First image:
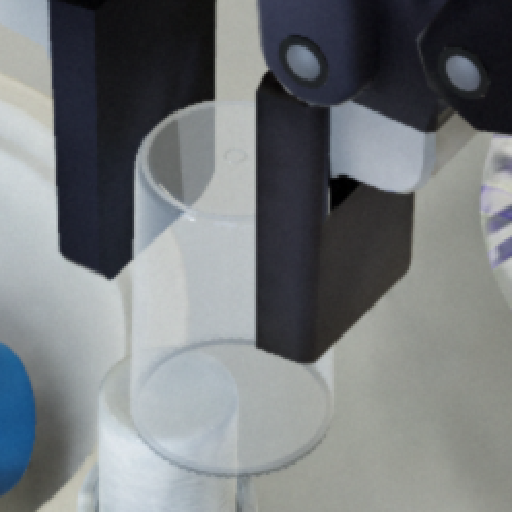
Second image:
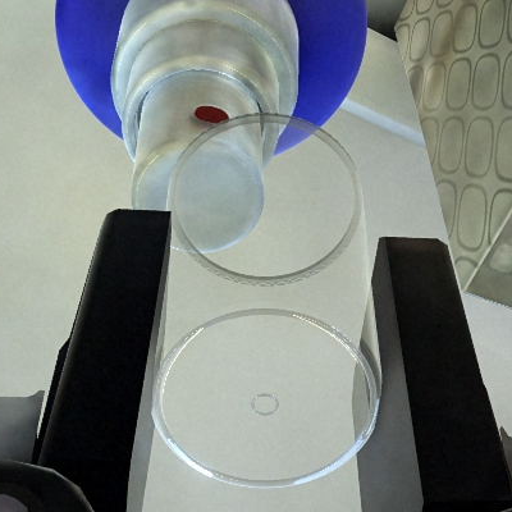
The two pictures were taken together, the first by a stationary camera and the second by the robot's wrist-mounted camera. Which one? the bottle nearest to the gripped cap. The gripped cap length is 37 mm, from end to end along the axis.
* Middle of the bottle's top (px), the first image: (168, 391)
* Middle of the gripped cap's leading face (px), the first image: (232, 407)
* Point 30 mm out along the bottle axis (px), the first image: (164, 194)
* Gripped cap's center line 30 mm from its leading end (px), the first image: (234, 205)
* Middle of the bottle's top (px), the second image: (197, 200)
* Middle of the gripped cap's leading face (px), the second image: (264, 200)
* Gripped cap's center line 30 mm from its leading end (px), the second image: (264, 356)
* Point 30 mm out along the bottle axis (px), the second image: (182, 361)
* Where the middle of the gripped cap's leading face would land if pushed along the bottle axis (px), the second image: (264, 197)
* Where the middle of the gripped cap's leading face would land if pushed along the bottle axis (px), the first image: (232, 412)
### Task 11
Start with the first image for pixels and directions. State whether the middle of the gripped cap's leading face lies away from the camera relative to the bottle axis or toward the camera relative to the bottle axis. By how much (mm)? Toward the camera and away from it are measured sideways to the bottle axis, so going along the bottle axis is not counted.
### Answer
Toward, 3.6 mm
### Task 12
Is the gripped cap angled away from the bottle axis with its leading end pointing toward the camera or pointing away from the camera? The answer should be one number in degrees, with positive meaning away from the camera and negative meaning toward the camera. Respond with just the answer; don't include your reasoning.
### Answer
-1
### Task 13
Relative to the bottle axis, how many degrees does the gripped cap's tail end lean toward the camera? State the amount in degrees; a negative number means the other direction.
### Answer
-1
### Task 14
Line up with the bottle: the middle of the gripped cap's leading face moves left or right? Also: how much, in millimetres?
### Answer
Left, 7.3 mm
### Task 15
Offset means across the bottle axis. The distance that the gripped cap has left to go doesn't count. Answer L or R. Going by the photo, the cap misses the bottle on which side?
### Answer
R
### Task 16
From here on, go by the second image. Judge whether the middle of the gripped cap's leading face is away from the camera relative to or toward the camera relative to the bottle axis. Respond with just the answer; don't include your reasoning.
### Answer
Toward
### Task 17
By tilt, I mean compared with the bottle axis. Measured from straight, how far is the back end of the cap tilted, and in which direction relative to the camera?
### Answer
2°, toward the camera
